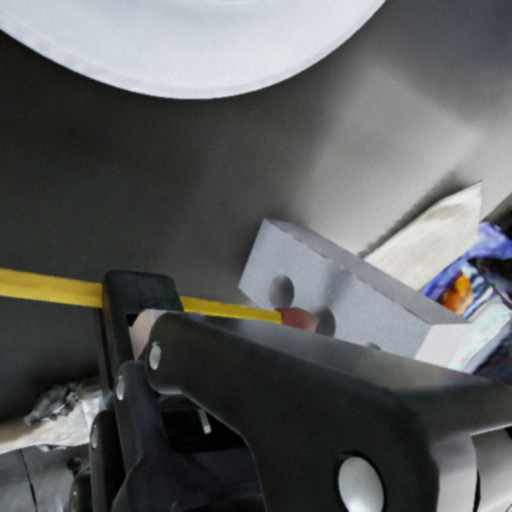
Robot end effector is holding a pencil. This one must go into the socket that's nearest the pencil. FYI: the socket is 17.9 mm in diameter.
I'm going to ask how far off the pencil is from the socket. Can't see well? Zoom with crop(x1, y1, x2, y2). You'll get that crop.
crop(230, 250, 390, 410)
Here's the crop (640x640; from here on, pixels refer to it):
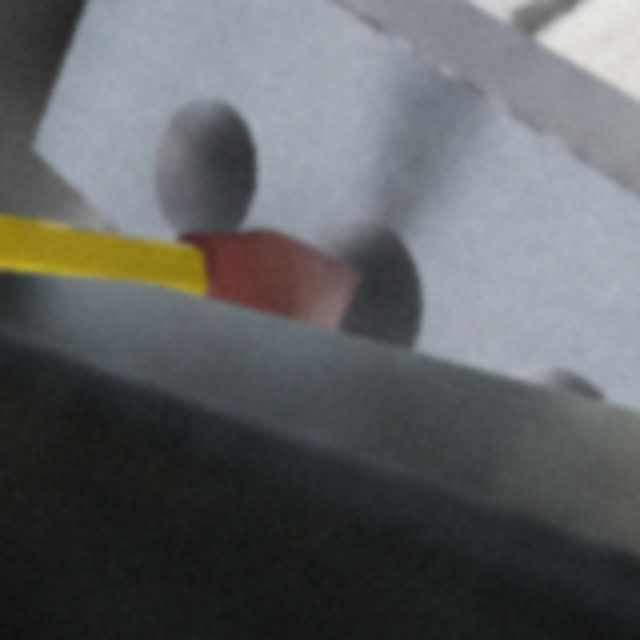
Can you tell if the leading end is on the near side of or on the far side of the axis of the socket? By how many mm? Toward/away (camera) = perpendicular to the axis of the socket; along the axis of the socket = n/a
0 mm
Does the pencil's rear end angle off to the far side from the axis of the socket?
Yes
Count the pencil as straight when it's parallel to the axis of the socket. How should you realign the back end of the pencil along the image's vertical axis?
Tilt it down
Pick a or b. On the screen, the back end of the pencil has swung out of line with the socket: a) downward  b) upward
b
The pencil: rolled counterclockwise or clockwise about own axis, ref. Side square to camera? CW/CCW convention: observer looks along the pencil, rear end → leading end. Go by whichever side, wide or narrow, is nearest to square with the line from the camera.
Clockwise
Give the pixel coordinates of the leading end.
[344, 302]
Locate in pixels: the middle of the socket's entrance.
[356, 299]
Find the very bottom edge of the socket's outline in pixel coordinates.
[360, 384]
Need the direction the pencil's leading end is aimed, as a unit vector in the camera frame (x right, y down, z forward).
[0.82, 0.20, 0.54]
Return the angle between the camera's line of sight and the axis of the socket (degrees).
41 deg
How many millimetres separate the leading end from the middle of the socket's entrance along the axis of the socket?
2 mm
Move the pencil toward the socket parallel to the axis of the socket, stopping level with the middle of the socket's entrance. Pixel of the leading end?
[359, 301]
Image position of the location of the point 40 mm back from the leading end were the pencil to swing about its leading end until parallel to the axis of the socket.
[46, 309]
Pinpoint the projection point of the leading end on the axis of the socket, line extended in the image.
[341, 299]
